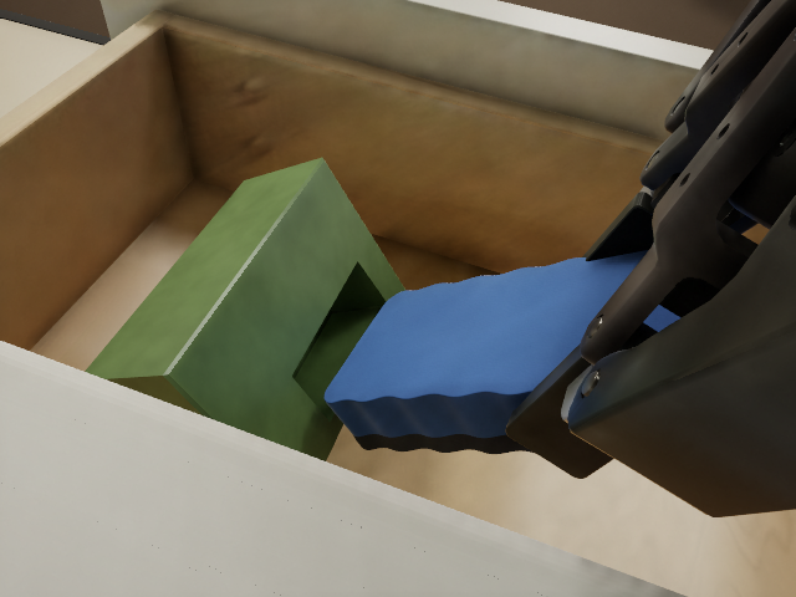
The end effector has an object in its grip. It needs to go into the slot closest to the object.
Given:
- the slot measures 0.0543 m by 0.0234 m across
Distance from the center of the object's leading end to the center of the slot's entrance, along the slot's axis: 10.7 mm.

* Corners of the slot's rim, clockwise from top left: (358, 259), (388, 305), (330, 423), (291, 376)
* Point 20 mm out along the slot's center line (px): (393, 332)
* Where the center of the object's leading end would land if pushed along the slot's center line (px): (348, 368)
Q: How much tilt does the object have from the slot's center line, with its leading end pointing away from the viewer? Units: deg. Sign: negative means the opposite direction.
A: 8
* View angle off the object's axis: 46°
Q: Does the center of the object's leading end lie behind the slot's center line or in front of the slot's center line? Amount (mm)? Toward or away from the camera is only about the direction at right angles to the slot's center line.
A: 0.7 mm behind
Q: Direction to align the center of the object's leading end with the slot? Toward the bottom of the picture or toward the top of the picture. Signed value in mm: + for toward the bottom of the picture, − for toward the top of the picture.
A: -10.7
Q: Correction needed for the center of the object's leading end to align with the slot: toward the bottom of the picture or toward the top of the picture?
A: Up
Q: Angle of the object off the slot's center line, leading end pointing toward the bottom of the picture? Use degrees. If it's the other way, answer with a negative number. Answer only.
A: 1
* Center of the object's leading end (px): (373, 366)
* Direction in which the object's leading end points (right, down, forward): [-0.74, 0.13, 0.66]
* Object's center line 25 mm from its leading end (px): (431, 361)
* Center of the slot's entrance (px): (345, 337)
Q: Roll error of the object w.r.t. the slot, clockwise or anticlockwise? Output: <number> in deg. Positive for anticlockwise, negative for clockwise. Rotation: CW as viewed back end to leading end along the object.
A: -4
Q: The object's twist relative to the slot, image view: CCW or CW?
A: CW
